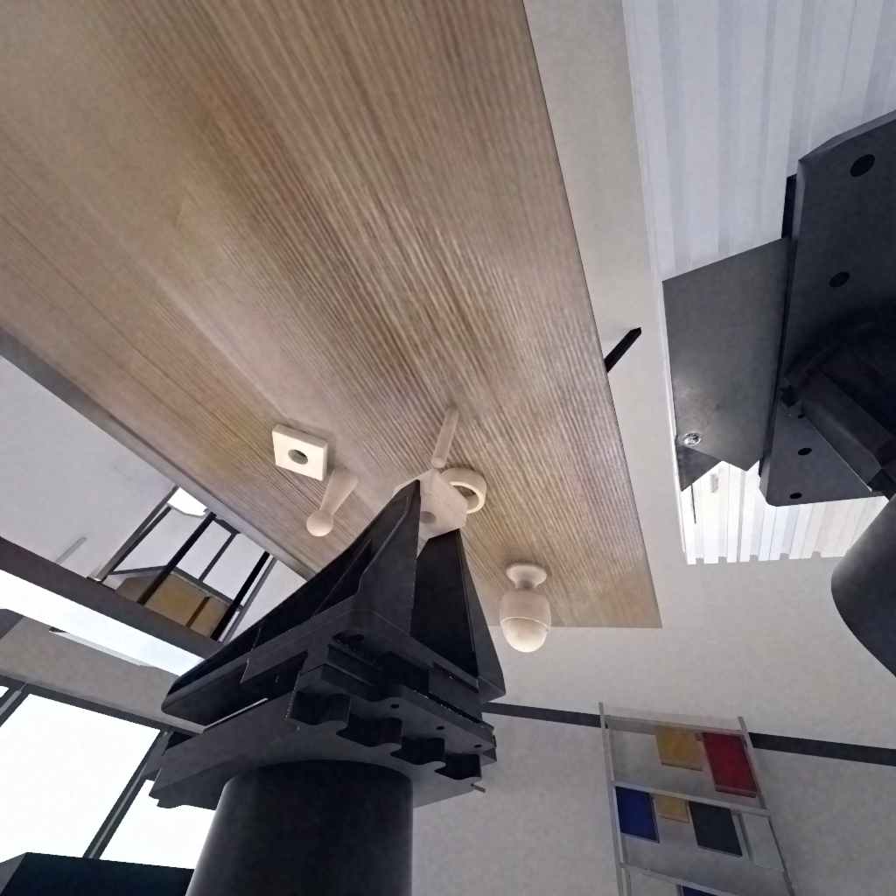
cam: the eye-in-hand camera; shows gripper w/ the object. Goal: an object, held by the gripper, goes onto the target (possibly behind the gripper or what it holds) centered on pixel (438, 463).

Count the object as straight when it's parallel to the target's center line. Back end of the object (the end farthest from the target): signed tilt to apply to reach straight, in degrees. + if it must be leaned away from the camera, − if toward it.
3.1°

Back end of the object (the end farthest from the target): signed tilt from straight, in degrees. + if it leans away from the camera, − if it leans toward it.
-3.1°

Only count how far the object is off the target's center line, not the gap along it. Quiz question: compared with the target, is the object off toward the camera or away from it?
Toward it

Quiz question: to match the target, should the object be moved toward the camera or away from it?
Away from it

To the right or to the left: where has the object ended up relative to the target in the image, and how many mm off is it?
To the right, 1.7 mm

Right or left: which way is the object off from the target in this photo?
It's off to the right.

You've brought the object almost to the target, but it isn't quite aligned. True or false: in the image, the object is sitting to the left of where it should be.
False

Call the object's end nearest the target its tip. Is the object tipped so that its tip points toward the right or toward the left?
Its tip points toward the left.

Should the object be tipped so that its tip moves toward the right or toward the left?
Its tip should move toward the right.

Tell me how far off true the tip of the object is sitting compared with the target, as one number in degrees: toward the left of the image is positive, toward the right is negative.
2.8°
